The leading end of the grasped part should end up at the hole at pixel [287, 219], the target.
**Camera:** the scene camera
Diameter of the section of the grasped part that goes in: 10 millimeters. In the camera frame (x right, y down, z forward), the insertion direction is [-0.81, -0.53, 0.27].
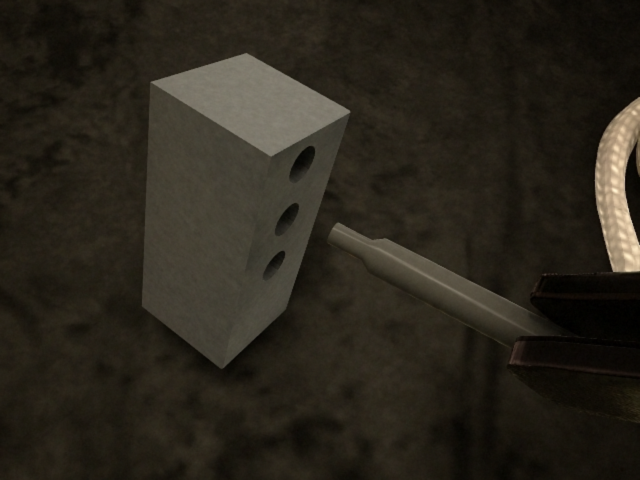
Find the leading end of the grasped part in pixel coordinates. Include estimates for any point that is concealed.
[332, 232]
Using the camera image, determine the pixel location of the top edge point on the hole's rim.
[297, 203]
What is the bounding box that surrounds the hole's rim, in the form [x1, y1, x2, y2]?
[274, 202, 298, 236]
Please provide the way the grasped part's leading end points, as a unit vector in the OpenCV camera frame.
[-0.86, -0.45, 0.23]
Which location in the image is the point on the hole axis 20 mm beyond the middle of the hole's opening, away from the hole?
[344, 257]
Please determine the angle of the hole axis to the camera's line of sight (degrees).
70 degrees
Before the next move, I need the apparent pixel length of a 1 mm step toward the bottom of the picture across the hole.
3.5
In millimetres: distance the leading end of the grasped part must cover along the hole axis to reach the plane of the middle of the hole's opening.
15.3 mm
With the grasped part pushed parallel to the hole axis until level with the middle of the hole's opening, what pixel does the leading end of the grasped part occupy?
[286, 203]
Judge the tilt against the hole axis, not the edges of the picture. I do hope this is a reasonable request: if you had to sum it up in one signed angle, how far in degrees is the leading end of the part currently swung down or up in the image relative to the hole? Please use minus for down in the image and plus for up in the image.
-5°
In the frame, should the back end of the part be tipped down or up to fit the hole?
down
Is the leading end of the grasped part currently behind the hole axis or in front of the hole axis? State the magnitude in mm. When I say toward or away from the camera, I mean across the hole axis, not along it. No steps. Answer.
in front, 7.1 mm
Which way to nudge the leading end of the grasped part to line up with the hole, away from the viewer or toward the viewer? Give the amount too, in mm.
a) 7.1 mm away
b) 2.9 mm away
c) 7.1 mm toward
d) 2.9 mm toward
a
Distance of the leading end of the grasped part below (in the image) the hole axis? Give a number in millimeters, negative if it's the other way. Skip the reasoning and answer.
-3.8
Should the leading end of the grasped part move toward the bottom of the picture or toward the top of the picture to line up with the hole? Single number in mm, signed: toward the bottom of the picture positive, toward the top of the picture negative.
3.8
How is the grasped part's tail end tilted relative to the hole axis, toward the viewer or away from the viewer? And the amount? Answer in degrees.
away, 3 degrees
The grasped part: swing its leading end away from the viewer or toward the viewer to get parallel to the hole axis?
away
